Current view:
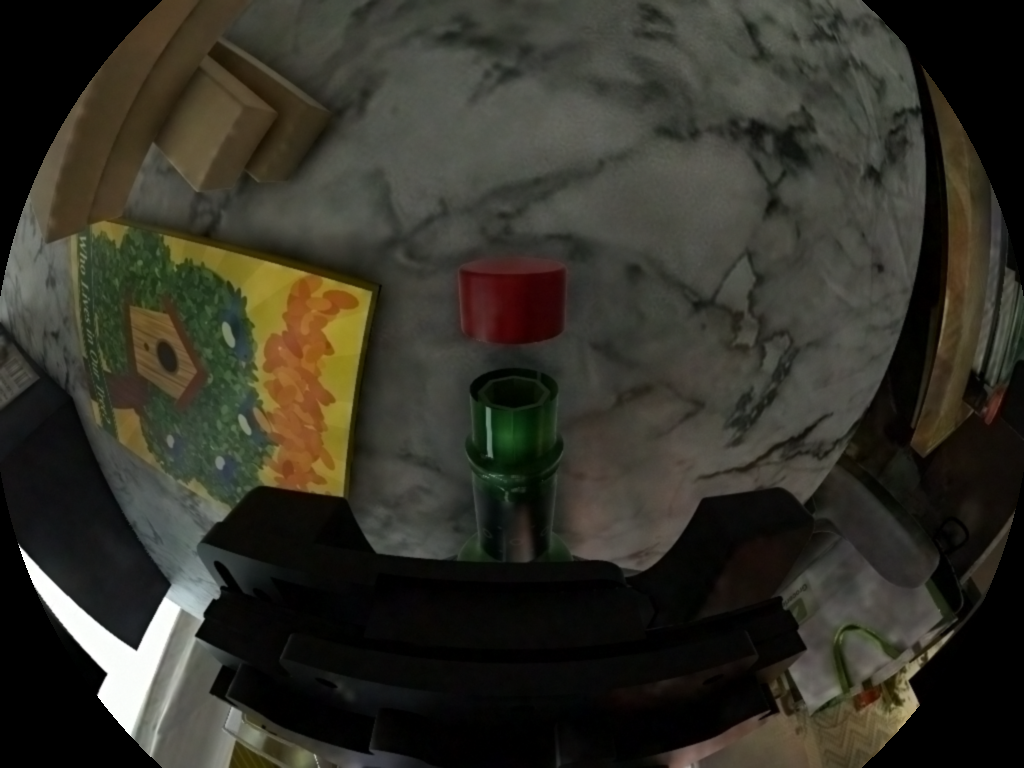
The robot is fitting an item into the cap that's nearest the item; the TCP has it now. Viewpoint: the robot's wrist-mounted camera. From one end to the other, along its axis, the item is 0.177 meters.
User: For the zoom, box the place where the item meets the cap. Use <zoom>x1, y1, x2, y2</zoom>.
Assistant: <zoom>300, 290, 640, 630</zoom>
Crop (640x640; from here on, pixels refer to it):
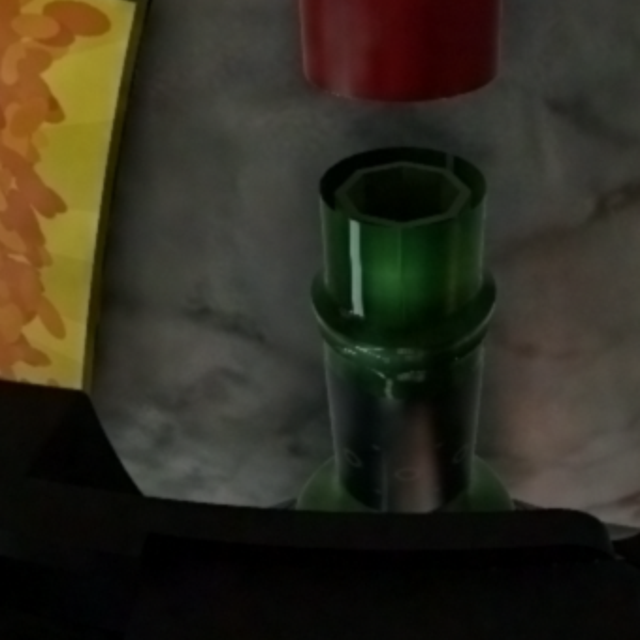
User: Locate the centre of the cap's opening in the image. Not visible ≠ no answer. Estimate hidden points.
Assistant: (401, 65)
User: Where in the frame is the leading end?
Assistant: (402, 182)
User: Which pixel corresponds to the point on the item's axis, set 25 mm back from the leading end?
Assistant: (403, 326)
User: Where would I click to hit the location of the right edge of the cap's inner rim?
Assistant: (495, 65)
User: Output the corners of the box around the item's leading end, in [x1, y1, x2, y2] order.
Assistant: [319, 146, 486, 227]
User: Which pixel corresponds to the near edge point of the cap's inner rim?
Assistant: (402, 101)
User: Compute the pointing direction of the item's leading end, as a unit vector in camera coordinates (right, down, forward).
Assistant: [-0.01, -0.88, -0.47]
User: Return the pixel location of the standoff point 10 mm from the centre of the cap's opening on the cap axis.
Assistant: (402, 140)
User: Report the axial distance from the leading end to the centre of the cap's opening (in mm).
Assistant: 17.0
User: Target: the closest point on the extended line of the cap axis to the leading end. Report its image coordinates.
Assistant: (403, 188)
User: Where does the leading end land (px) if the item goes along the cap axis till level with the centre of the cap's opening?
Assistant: (401, 61)
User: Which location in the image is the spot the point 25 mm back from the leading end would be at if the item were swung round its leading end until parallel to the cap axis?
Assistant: (404, 325)
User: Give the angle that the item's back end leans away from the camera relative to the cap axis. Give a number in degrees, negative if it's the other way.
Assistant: -1
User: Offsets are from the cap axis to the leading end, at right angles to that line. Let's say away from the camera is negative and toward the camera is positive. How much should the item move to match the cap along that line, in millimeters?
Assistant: +1.6 mm
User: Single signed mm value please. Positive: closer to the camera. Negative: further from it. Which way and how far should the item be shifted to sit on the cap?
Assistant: 1.6
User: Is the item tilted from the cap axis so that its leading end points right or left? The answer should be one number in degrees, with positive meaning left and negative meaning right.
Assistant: 0
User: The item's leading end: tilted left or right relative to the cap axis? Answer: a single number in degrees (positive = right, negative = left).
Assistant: 0
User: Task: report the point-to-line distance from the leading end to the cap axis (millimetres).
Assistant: 1.6
